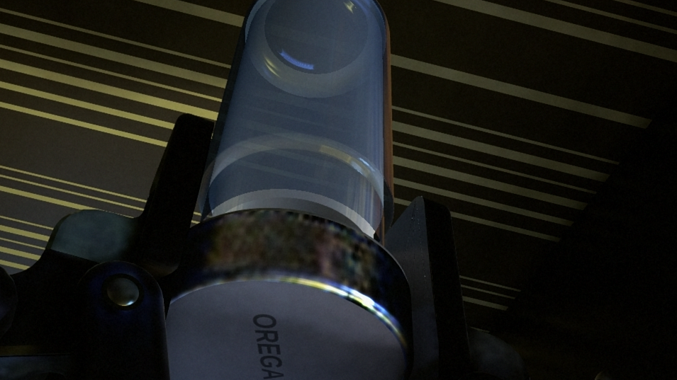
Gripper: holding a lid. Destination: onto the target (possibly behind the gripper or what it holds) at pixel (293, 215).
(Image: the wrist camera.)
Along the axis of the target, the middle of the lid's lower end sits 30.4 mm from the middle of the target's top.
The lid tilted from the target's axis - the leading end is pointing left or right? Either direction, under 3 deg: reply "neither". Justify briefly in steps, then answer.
Leading end at [282, 293]
10 mm back along its center line: [277, 341]
If it were straight, that would be at [276, 341]
The difference has a component of 0.4 px right
At about 6.0 px/mm, that's 0.4 / 6.0 = 0.1 mm
Its back end leans asin(0.1 / 10) = 1° that way, so its leading end points left
=> neither

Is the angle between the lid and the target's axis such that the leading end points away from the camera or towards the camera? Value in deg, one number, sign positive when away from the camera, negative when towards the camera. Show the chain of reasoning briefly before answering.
Leading end at [282, 293]
10 mm back along its center line: [277, 341]
If it were straight, that would be at [276, 341]
The difference has a component of 0.4 px away from the camera
At about 3.44 px/mm, that's 0.4 / 3.44 = 0.1 mm
Its back end leans asin(0.1 / 10) = 1° that way, so its leading end points towards the camera
=> -1

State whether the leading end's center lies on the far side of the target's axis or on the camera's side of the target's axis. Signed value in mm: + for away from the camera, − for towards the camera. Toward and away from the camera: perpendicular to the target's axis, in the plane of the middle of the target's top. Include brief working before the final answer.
Leading end at [282, 293], target at [293, 215]
Gap along the axis ≈ 30.4 mm
Pushed straight on, it lands at [296, 177]
Its miss has a component of 38.2 px towards the camera
Scale that way ≈ 3.32 px/mm
Offset = 38.2 / 3.32 = 11.5 mm
=> -11.5
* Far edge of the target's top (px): [285, 276]
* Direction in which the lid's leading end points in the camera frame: [0.12, -0.67, 0.73]
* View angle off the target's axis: 46 deg
